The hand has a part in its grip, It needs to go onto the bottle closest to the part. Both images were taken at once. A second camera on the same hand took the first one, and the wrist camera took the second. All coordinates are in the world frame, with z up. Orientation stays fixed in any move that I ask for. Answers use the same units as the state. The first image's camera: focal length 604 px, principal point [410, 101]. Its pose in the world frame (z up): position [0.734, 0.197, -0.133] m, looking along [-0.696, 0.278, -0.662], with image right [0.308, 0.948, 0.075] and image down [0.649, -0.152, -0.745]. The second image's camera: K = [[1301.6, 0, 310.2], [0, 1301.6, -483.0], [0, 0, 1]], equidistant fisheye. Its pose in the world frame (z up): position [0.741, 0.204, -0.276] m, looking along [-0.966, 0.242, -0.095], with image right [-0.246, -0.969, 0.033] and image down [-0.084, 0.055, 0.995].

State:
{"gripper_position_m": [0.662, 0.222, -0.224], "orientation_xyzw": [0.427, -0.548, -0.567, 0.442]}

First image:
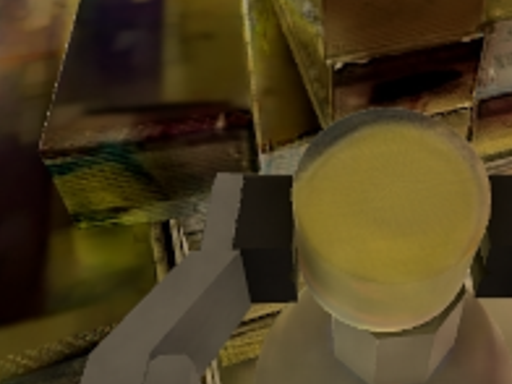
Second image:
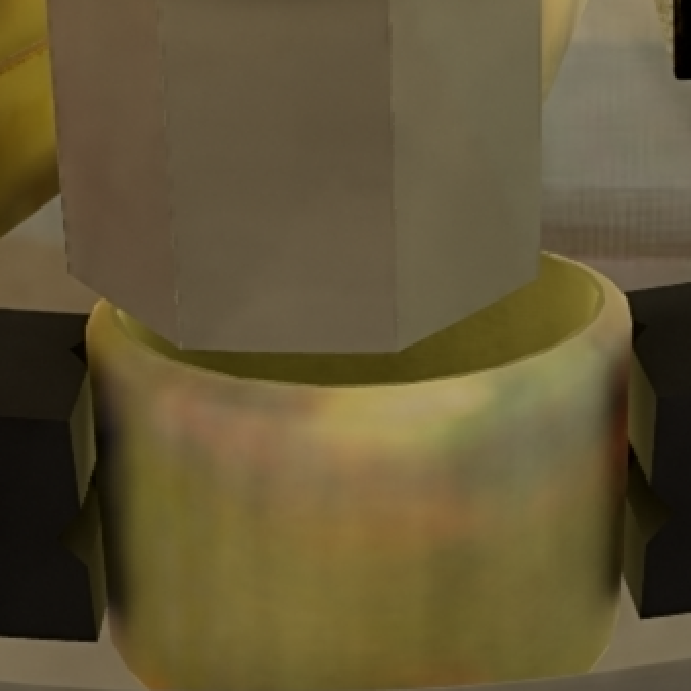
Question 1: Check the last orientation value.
[0.427, -0.548, -0.567, 0.442]
